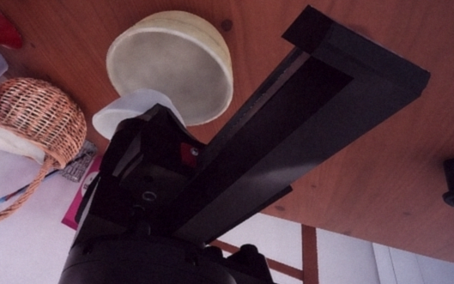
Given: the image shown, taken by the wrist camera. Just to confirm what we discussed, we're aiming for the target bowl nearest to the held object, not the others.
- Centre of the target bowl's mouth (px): (163, 86)
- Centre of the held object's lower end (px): (151, 101)
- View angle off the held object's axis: 59°
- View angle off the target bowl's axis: 49°
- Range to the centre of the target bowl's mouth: 18.9 cm
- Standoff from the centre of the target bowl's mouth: 9.1 mm

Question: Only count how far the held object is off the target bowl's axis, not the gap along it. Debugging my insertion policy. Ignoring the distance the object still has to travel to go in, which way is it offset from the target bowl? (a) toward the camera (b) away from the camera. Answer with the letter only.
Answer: b

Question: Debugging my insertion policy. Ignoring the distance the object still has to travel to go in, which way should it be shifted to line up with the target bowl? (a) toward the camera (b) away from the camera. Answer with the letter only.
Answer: a

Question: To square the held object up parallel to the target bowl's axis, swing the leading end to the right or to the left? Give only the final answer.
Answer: Right

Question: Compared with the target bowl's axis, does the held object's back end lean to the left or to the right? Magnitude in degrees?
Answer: Right, 8°
